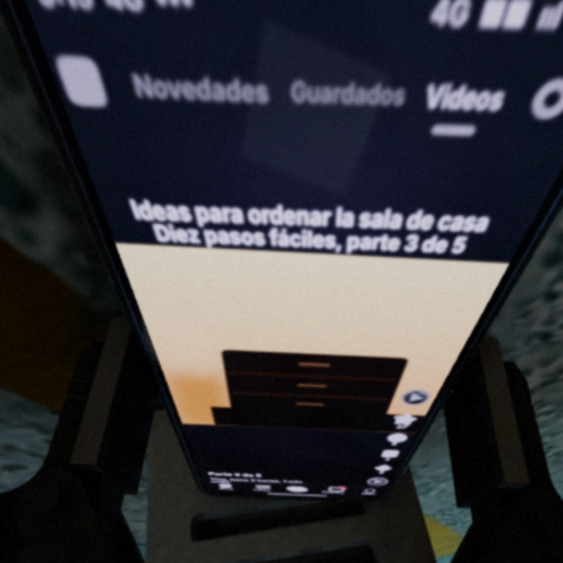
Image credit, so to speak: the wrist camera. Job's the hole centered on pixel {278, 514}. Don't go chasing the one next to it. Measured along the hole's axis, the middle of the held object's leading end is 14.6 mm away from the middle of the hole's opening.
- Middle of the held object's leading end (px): (293, 489)
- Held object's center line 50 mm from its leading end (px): (298, 431)
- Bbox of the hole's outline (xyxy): [190, 487, 368, 542]
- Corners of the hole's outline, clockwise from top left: (190, 514), (363, 487), (368, 513), (190, 542)
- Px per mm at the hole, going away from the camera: 2.3
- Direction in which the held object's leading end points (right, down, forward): [-0.05, 0.56, 0.83]
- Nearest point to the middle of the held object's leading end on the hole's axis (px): (275, 505)
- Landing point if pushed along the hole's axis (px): (295, 499)
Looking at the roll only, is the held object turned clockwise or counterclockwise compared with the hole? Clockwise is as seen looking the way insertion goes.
Clockwise
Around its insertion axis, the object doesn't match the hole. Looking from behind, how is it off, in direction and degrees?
Clockwise by 10°
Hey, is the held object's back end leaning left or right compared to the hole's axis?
Right
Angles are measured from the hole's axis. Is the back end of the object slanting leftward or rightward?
It slants rightward.
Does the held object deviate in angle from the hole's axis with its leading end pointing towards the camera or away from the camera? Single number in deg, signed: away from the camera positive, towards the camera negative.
-2
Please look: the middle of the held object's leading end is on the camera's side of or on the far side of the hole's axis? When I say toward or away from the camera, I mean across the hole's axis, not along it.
Far side
